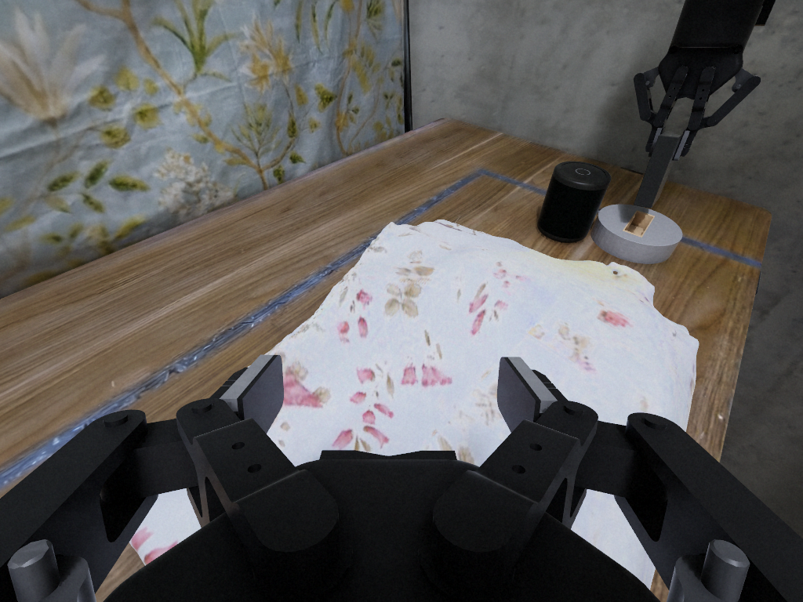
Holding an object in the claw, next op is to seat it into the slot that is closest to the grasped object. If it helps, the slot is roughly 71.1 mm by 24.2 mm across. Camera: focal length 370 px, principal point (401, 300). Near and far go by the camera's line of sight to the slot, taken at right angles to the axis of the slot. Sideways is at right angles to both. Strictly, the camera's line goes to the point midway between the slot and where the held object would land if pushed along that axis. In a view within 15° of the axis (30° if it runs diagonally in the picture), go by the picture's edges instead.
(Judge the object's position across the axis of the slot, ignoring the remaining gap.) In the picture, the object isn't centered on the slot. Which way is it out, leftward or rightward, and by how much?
Leftward, 5 mm

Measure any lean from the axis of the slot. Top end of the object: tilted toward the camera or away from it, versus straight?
Away

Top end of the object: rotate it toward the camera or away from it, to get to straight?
Toward

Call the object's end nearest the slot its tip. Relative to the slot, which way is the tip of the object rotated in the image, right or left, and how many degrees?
Right, 7 degrees

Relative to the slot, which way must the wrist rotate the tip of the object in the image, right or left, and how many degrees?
Left, 7 degrees
